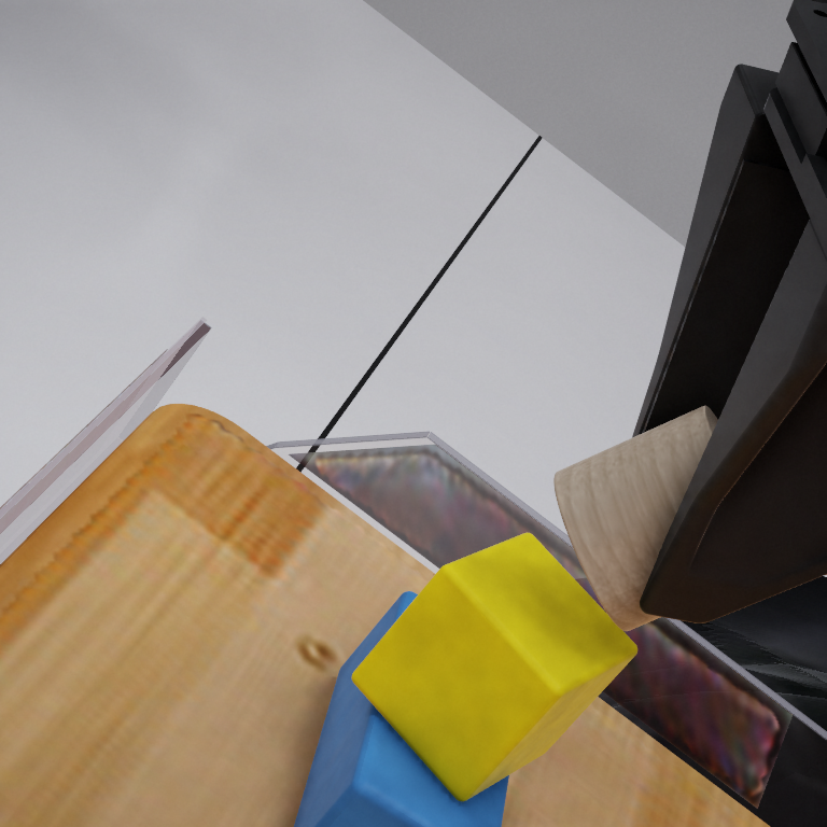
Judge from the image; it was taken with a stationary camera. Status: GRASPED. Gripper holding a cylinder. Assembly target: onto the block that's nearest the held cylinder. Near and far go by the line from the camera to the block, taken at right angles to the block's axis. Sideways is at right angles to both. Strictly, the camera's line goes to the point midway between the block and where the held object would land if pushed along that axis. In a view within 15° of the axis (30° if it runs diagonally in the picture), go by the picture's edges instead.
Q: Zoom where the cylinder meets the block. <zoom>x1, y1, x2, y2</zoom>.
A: <zoom>340, 400, 700, 760</zoom>
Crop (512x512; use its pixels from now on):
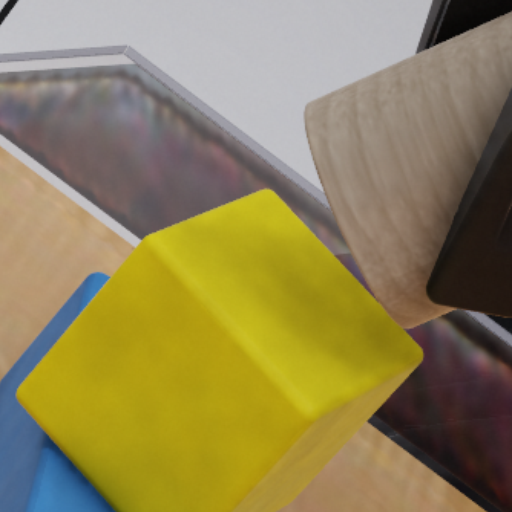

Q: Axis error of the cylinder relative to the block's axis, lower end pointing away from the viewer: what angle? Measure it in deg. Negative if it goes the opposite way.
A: -15.6

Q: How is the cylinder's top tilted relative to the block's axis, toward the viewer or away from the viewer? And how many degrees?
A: 15.6 deg away

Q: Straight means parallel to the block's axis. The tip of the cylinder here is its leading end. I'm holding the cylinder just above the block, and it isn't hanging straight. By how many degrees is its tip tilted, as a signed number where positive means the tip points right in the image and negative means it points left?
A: -24.5°

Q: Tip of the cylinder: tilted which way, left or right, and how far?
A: 24.5° to the left

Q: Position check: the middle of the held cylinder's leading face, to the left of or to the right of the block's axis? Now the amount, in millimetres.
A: 0.4 mm left

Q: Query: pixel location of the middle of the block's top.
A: (292, 294)

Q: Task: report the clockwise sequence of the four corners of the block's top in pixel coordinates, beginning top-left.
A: (144, 231), (270, 181), (432, 353), (316, 417)

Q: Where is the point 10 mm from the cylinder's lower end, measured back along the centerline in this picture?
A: (430, 183)

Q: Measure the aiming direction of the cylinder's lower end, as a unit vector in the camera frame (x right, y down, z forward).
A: [-0.89, 0.41, 0.22]

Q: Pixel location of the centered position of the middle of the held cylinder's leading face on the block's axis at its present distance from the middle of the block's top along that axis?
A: (358, 219)

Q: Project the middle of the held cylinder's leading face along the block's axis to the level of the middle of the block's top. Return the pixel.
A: (291, 290)
